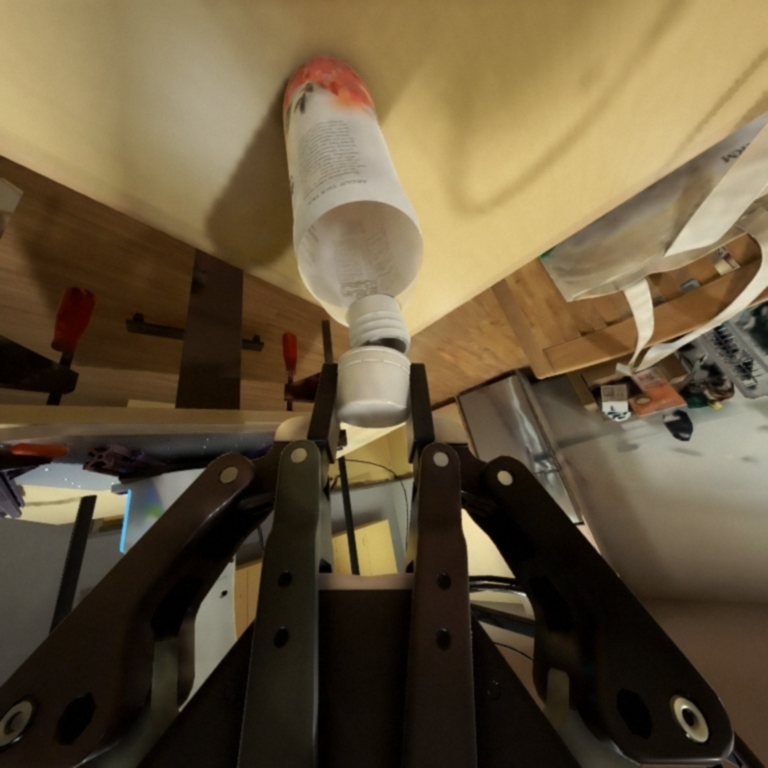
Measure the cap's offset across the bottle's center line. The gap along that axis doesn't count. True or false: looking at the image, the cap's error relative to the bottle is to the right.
False
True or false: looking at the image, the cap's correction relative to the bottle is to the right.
True
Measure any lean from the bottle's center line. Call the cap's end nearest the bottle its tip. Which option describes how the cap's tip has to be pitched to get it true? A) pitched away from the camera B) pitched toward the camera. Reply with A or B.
B
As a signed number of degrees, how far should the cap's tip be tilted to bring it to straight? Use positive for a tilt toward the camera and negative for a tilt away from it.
+6°
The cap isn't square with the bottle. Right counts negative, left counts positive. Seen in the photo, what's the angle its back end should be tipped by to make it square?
-11°
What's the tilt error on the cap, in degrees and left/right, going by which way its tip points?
11° right
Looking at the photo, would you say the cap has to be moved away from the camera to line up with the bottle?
No
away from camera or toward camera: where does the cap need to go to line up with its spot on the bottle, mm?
toward camera, 2.4 mm
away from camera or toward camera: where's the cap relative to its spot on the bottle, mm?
away from camera, 2.4 mm
